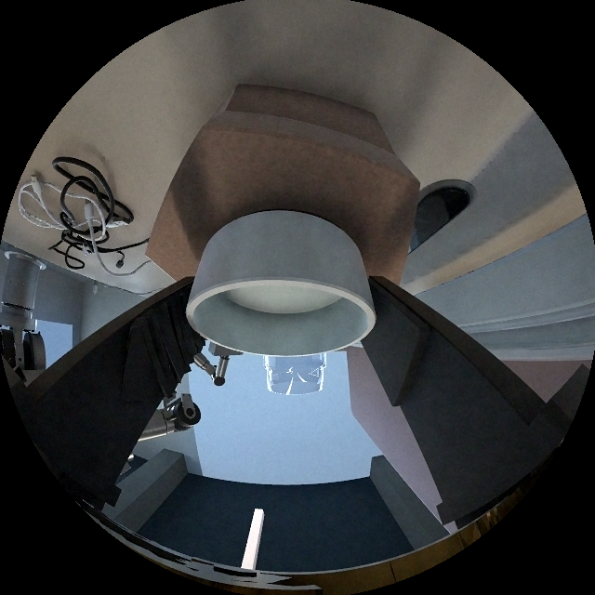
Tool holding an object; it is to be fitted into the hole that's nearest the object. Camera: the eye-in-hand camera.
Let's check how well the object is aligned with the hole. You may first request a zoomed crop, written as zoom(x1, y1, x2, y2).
zoom(180, 100, 470, 390)
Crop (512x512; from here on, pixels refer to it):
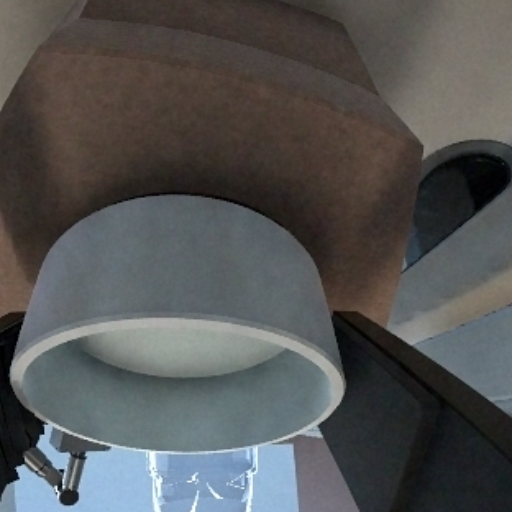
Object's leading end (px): (179, 307)
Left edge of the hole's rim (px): (53, 299)
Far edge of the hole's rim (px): (178, 360)
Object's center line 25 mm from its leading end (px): (175, 403)
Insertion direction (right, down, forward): [-0.02, -0.87, 0.49]
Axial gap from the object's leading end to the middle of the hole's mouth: 8.1 mm
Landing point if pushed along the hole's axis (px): (179, 281)
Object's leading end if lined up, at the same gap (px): (179, 324)

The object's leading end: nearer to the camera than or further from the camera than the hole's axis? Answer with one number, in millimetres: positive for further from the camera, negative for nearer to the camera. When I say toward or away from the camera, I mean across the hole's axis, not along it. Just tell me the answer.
-7.6

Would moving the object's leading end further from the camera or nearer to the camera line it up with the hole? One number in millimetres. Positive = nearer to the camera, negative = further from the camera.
-7.6

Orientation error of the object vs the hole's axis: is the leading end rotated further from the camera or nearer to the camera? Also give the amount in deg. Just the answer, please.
Further, 1 degree

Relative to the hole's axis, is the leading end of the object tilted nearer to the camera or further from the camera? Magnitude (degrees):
Further, 1 degree

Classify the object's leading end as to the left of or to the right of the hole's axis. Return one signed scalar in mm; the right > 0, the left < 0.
-0.1
